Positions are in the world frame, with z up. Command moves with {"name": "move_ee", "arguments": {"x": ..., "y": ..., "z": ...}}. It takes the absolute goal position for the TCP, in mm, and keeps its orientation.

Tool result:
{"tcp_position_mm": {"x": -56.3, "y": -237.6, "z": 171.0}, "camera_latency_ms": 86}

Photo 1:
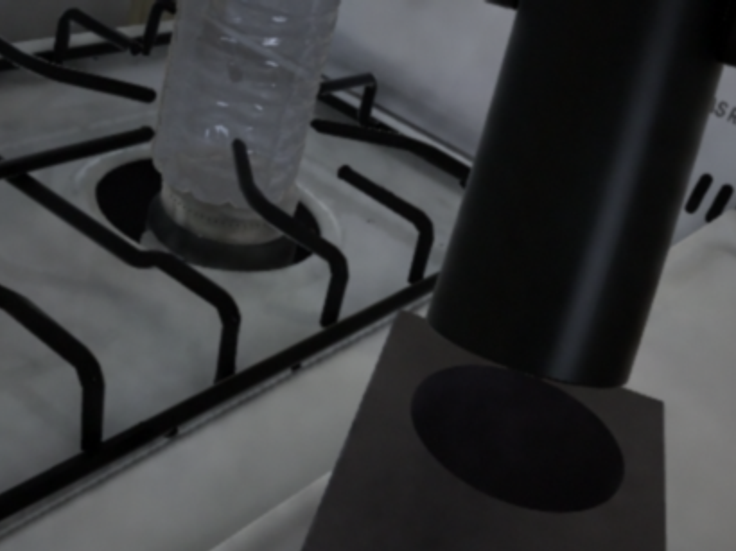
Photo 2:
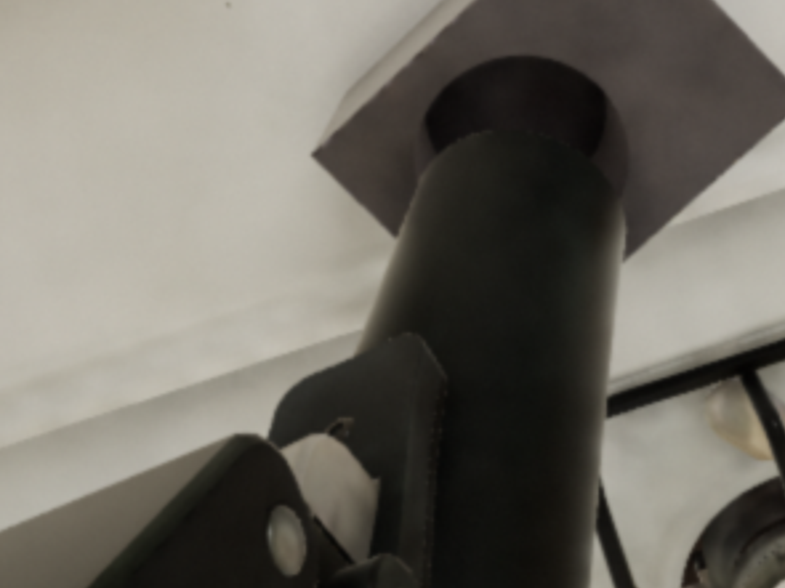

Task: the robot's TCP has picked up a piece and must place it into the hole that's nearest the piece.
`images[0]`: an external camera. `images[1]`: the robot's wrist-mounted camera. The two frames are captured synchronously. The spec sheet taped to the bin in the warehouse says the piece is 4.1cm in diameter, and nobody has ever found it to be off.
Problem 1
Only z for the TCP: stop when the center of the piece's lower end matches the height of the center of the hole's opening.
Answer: {"name": "move_ee", "arguments": {"x": -56.3, "y": -237.6, "z": 156.0}}
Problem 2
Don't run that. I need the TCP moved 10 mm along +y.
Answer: {"name": "move_ee", "arguments": {"x": -56.3, "y": -227.6, "z": 171.0}}
